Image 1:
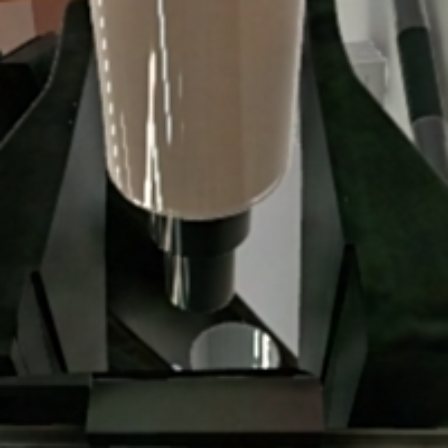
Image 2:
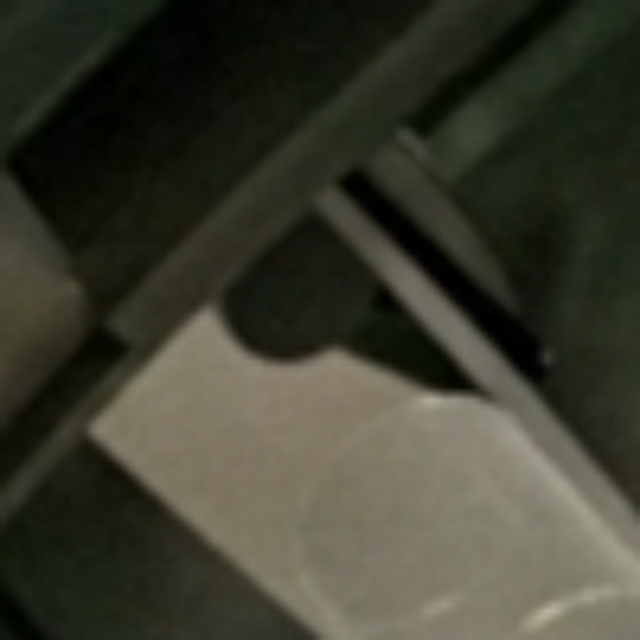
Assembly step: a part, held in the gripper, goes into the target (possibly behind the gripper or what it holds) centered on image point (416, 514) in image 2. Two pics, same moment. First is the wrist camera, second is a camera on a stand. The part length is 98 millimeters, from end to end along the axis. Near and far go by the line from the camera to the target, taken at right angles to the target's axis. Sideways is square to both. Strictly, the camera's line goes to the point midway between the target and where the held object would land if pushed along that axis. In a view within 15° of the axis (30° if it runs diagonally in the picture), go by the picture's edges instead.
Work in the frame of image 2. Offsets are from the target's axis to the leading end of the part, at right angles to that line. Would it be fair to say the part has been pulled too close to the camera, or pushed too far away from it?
pulled
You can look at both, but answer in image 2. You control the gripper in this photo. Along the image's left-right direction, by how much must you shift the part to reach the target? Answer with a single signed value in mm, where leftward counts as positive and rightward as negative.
+5.2 mm
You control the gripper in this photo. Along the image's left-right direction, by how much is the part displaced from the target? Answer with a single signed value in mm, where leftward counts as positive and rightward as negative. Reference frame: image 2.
-5.2 mm
